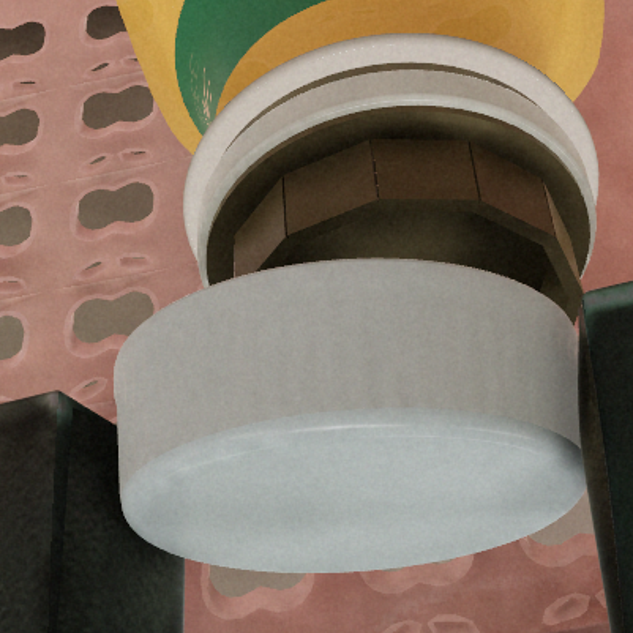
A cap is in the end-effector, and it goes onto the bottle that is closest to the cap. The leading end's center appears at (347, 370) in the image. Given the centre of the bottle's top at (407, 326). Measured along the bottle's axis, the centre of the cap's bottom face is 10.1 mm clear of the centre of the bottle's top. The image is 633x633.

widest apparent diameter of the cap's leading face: 463 px
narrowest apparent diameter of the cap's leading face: 194 px
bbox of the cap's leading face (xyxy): [114, 256, 575, 452]
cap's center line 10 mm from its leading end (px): (355, 481)
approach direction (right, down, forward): [-0.08, -0.81, 0.59]
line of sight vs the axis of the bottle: 50°
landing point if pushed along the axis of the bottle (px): (339, 284)
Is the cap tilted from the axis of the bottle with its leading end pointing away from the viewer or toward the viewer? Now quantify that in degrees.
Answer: toward, 14°
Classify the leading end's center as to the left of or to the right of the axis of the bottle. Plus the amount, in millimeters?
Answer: left, 6 mm
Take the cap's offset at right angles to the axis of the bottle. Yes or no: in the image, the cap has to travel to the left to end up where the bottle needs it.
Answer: No
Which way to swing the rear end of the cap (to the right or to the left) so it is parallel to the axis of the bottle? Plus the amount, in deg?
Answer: right, 1°
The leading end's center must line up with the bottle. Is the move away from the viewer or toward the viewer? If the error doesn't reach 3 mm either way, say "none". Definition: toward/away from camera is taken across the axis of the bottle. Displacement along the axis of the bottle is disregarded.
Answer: away
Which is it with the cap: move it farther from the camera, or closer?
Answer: Move it farther from the camera, 7 mm.
